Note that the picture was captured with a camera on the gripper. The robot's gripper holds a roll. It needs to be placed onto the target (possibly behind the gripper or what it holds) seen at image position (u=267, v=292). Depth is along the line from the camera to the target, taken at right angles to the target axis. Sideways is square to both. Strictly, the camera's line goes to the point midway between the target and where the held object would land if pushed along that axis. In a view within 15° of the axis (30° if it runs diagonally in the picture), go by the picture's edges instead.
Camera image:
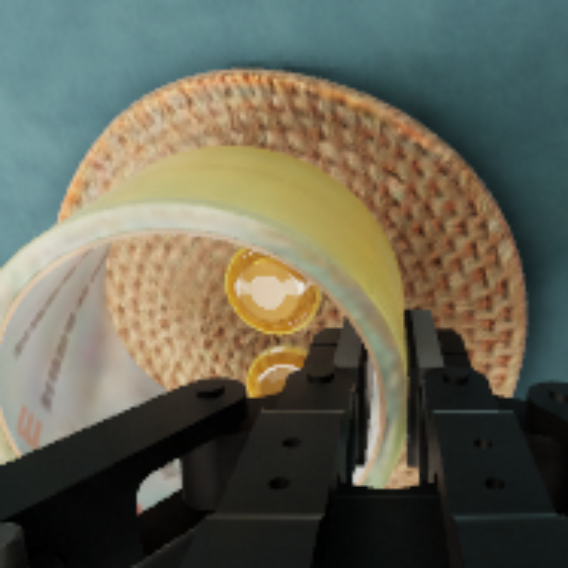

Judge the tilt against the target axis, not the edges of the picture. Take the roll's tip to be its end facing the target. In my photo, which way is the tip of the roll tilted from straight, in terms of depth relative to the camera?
Away from the camera
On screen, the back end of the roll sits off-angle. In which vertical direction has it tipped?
Down
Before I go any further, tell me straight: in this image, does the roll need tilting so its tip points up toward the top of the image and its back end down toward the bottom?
No
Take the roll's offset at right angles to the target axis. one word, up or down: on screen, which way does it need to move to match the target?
down
